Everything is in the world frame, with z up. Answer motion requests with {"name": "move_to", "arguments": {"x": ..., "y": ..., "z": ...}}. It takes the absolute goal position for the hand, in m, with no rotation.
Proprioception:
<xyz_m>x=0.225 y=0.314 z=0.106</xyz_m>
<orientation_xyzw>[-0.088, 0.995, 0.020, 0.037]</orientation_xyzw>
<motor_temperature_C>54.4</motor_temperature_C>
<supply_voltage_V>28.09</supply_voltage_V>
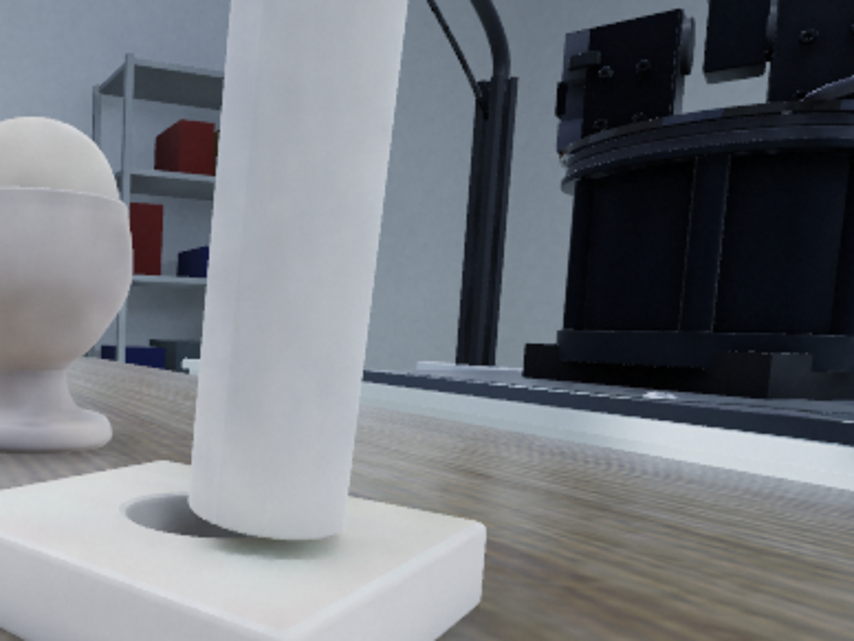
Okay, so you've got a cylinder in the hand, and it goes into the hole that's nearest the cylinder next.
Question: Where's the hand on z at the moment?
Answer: 0.106

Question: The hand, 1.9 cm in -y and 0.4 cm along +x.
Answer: {"name": "move_to", "arguments": {"x": 0.229, "y": 0.295, "z": 0.106}}
